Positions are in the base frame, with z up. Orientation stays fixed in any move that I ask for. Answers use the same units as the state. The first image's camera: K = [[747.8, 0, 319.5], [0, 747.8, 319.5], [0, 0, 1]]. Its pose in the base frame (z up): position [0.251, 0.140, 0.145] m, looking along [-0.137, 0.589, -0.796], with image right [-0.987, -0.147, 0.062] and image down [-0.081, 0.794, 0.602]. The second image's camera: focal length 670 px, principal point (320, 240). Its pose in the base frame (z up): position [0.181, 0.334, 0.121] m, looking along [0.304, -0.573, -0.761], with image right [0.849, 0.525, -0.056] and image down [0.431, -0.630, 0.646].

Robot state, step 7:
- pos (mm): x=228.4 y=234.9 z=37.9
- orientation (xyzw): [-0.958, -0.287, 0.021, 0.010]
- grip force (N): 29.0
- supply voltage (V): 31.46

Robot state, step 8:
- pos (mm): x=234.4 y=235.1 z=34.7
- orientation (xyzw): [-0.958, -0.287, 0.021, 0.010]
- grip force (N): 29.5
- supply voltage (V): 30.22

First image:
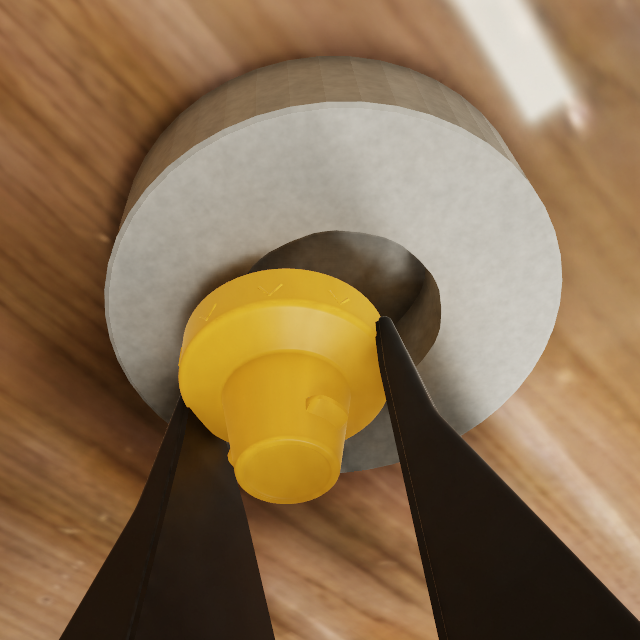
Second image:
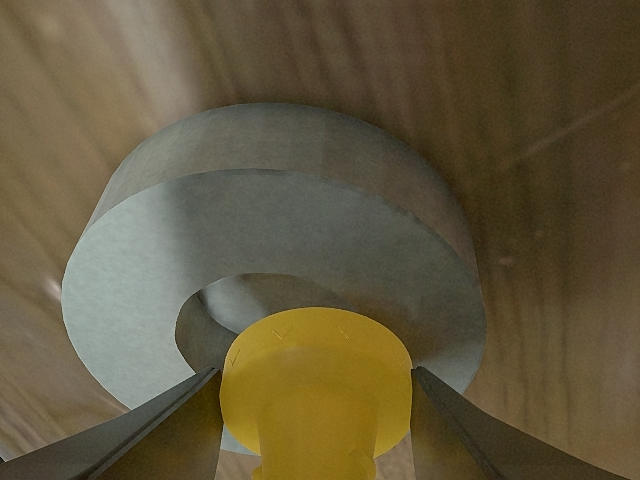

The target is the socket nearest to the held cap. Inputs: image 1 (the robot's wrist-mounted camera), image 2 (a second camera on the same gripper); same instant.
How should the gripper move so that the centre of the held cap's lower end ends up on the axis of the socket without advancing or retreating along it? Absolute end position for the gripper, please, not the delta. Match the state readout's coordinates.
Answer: x=224.3 y=231.7 z=34.7
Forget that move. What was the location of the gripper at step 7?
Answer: x=228.4 y=234.9 z=37.9
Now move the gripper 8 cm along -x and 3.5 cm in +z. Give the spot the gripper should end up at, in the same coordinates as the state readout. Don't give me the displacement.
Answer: x=154.4 y=235.1 z=69.7
